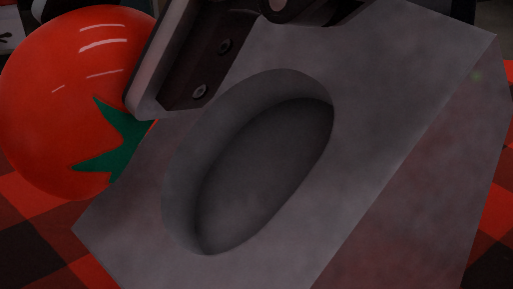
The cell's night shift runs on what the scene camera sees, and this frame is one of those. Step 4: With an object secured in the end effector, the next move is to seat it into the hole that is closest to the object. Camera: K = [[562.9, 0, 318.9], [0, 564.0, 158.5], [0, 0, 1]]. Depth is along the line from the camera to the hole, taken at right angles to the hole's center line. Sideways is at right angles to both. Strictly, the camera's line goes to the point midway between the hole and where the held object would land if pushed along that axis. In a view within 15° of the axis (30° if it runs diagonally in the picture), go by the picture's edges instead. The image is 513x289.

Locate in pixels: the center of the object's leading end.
(103, 104)
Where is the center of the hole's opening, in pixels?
(240, 155)
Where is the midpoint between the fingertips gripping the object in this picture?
(102, 70)
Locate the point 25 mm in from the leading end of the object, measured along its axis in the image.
(27, 80)
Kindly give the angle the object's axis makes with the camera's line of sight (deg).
50.7 degrees
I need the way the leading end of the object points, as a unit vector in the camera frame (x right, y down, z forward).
[0.46, 0.17, 0.87]
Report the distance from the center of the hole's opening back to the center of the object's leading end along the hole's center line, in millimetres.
20 mm
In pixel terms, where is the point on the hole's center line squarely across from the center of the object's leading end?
(202, 124)
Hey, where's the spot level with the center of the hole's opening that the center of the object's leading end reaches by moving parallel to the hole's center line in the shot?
(145, 134)
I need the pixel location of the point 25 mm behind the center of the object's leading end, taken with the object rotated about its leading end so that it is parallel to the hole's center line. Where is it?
(35, 57)
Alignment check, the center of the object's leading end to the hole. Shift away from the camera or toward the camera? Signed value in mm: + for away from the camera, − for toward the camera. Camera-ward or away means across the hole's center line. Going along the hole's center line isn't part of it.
-38
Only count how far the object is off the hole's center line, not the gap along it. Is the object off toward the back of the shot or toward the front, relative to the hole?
Toward the back
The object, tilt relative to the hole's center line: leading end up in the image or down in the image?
up
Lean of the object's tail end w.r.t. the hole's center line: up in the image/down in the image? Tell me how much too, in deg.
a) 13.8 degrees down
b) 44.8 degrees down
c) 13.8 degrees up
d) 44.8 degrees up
a
